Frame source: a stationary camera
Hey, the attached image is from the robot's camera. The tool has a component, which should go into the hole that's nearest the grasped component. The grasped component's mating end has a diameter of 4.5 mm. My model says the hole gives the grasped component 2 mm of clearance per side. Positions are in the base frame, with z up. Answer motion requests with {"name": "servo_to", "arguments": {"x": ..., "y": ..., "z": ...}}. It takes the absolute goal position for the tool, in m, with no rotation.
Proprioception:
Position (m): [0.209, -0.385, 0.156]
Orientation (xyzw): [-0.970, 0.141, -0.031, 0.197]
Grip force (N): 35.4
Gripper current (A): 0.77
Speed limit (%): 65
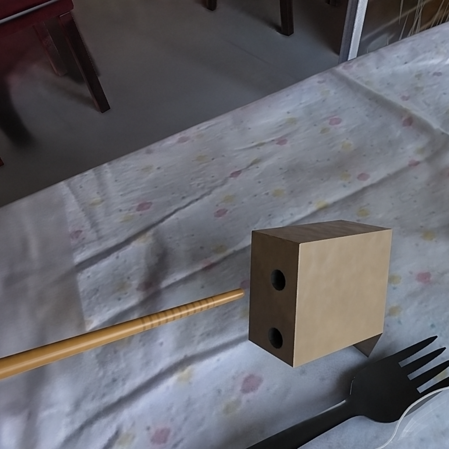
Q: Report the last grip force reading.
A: 35.4 N

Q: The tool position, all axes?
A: [0.209, -0.385, 0.156]
